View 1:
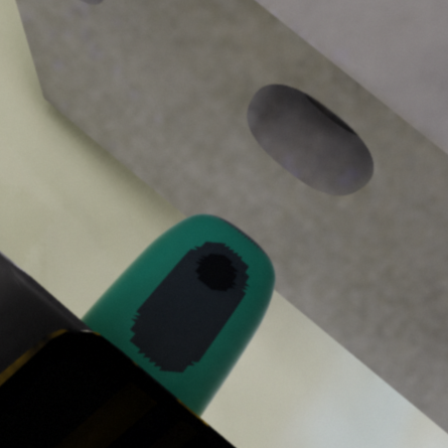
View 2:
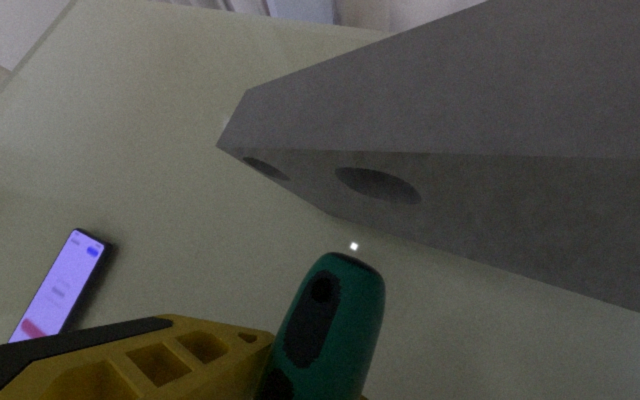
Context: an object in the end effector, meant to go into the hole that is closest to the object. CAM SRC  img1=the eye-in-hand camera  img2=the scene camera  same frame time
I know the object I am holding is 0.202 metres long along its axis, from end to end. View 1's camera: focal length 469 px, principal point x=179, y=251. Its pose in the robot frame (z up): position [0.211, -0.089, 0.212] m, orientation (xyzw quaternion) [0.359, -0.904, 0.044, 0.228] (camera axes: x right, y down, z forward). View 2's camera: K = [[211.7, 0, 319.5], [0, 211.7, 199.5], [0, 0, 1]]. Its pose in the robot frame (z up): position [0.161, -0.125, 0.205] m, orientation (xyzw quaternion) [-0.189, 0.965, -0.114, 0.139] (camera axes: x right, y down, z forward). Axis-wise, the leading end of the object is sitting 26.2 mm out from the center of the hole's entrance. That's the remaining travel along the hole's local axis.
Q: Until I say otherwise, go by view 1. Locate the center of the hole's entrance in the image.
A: x=305, y=144

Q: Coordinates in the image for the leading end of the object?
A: x=240, y=238

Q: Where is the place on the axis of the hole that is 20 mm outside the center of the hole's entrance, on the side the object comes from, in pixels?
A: x=252, y=208

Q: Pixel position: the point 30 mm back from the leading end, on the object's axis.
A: x=152, y=350

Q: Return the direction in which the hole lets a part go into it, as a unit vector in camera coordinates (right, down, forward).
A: [0.63, -0.74, 0.24]

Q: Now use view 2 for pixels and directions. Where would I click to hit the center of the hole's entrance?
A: x=375, y=186

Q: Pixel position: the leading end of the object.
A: x=356, y=257

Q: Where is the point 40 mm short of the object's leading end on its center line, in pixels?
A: x=309, y=381

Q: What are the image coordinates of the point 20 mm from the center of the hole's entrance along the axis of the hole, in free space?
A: x=354, y=237

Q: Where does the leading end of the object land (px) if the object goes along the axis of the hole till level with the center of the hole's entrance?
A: x=382, y=190

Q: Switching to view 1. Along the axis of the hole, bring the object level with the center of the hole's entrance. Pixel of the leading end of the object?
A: x=309, y=154

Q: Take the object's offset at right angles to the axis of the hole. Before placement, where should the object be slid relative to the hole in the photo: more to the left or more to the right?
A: It should be slid more to the left.

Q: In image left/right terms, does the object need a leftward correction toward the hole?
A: Yes

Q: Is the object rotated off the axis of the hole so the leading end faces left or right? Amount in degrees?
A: left, 1 deg

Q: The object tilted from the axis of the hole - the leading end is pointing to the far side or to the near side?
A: far side

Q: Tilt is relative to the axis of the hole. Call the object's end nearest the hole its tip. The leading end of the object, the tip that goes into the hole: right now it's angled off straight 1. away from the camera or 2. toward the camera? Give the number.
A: 1

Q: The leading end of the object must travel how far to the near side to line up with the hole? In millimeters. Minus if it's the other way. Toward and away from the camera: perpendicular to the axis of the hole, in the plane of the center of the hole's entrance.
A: 2.3

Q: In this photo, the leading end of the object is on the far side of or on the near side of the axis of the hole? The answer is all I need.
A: far side
